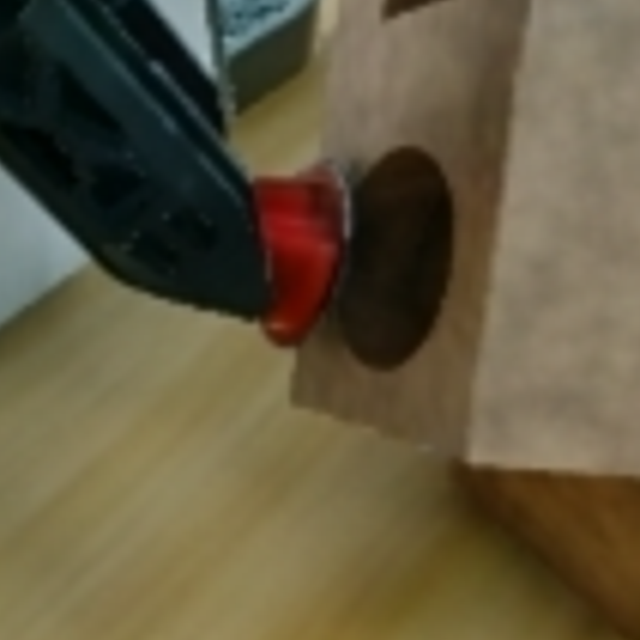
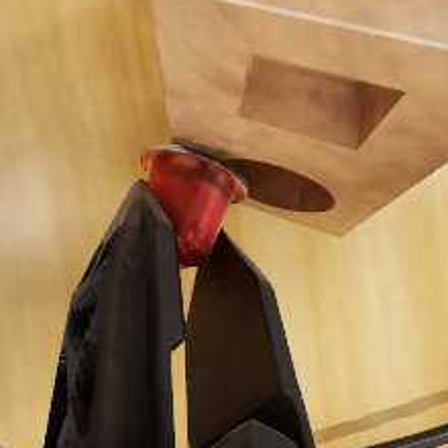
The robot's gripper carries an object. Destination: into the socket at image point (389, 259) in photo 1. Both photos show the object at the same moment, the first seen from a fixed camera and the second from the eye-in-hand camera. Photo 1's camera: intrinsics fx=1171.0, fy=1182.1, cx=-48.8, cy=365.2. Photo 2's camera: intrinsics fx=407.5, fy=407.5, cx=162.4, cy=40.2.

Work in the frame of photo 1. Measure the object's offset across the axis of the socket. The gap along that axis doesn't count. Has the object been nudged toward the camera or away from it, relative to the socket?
Away from it
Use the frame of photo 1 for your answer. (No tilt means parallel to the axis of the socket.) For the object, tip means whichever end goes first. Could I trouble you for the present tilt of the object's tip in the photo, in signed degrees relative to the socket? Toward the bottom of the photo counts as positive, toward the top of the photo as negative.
+6°
